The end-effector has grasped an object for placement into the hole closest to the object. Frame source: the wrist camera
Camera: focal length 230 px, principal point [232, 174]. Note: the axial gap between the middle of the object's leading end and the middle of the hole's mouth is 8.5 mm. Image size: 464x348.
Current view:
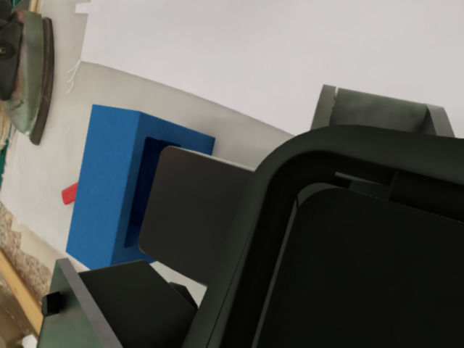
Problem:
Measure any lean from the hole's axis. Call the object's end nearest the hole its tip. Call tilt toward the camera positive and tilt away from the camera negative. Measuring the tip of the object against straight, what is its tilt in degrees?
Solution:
+7.7°
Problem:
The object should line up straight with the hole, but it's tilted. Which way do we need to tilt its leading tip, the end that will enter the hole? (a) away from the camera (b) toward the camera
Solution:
a
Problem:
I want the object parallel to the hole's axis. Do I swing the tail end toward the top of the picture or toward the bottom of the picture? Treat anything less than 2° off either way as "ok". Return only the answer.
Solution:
ok
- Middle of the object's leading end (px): [163, 195]
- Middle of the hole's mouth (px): [154, 192]
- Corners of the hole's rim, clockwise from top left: [145, 136], [181, 144], [162, 238], [123, 248]
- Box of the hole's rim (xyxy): [123, 136, 181, 248]
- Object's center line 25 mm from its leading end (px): [192, 207]
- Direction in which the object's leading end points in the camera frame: [-0.89, -0.29, 0.34]
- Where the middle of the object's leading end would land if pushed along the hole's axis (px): [154, 192]
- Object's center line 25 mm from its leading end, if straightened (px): [190, 205]
